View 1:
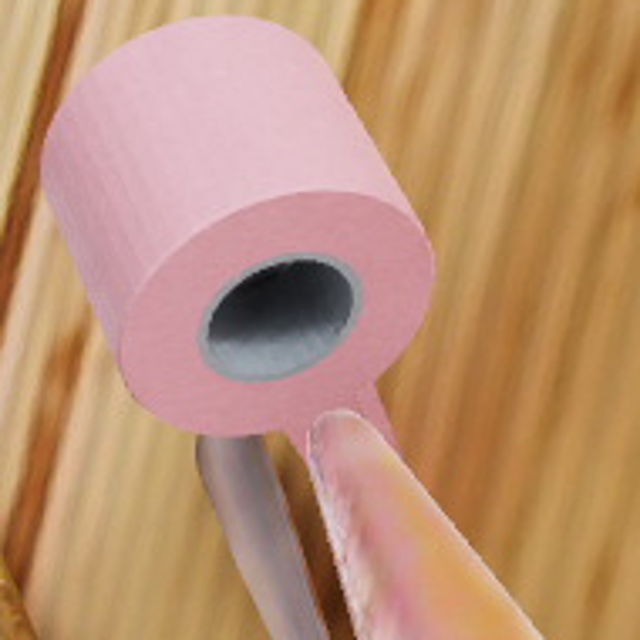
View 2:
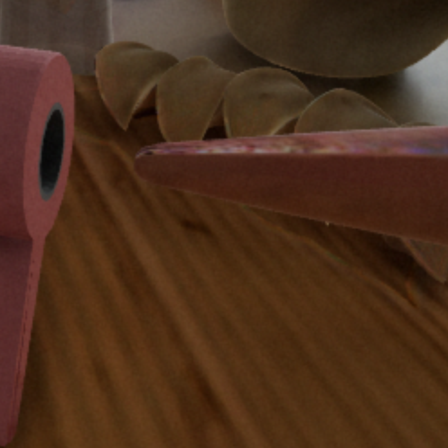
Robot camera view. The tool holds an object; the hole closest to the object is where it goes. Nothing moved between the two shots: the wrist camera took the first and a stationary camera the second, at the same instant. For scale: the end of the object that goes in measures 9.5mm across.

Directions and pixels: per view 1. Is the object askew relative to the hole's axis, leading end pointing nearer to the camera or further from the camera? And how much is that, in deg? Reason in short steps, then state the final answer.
Leading end at (329, 422)
20 mm back along its center line: (404, 569)
If it were straight, that would be at (408, 579)
The difference has a component of 10.1 px nearer to the camera
At about 6.34 px/mm, that's 10.1 / 6.34 = 1.6 mm
Its tail end leans asin(1.6 / 20) = 5° that way, so its leading end points further from the camera
So: further, 5°
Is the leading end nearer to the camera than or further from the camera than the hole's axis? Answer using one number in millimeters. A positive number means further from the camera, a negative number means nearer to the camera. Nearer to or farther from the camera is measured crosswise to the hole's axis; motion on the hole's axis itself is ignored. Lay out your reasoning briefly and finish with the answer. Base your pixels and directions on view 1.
View 1: leading end at (329, 422), hole at (280, 318)
View 2: leading end at (134, 162), hole at (52, 153)
Let g be the gap along the axis, d the offset away from view 1's camera, and s the offset to the right in view 1
s ≈ -0.3 mm
In view 1 it looks 10.9 mm out along the axis: 0.75 g + 0.66 d = 10.9
In view 2 it looks -0.6 mm across the axis (down is positive): 1.0 d + 0.06 s = -0.6
Solving: g = 15.0 mm, d = -0.6 mm
So: -0.6
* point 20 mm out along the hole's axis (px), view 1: (352, 460)
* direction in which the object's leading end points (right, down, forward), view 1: [-0.35, -0.62, 0.70]
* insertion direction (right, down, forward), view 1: [-0.37, -0.67, 0.64]
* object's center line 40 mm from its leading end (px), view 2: (374, 180)
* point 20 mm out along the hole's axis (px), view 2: (161, 170)
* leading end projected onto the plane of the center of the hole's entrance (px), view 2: (52, 149)
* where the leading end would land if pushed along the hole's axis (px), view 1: (276, 316)
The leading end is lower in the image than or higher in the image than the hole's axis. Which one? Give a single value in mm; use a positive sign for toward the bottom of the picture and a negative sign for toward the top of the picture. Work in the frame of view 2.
-0.6
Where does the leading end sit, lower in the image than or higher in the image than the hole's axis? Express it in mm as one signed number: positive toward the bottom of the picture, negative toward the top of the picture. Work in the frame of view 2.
-0.6
